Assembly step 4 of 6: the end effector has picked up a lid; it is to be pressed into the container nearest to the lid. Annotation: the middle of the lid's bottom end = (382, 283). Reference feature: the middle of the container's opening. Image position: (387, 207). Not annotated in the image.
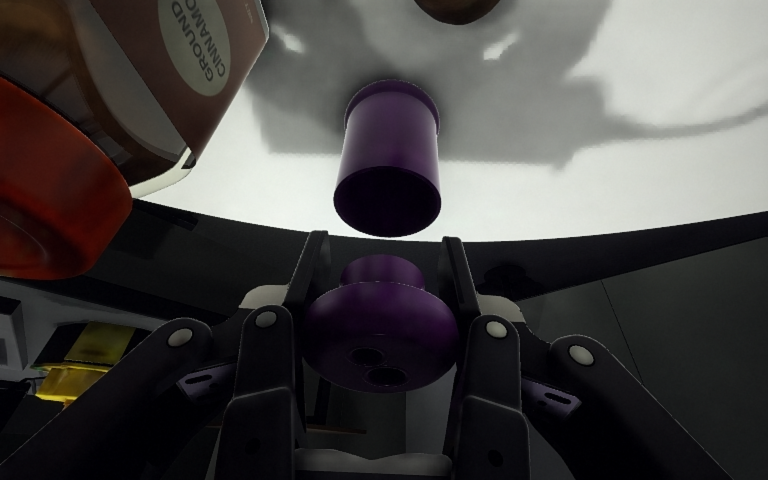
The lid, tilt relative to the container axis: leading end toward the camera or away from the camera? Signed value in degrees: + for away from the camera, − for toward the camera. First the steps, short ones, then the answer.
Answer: If it were straight, the lid would be seen about 64° from end-on
It's seen about 51° from end-on
Its tail end leans 64 - 51 = 13° toward the camera, so its leading end points away from the camera
Answer: 13
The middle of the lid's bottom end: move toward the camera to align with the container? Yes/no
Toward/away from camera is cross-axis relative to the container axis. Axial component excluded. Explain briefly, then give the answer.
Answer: Leading end at (382, 283), container at (387, 207)
Gap along the axis ≈ 32.0 mm
Pushed straight in, it lands at (386, 212)
Its miss has a component of 5.6 px away from the camera
Scale that way ≈ 1.61 px/mm
Offset = 5.6 / 1.61 = 3.5 mm
Answer: Yes
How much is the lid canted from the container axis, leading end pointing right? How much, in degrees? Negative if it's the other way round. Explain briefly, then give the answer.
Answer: Leading end at (382, 283)
30 mm back along its center line: (378, 368)
If it were straight, that would be at (376, 376)
The difference has a component of 1.5 px right
At about 3.52 px/mm, that's 1.5 / 3.52 = 0.4 mm
Its tail end leans asin(0.4 / 30) = 1° that way, so its leading end points left
Answer: -1
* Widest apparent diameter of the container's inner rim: 100 px
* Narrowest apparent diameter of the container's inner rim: 66 px
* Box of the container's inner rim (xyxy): [337, 169, 437, 235]
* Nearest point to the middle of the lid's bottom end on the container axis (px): (382, 279)
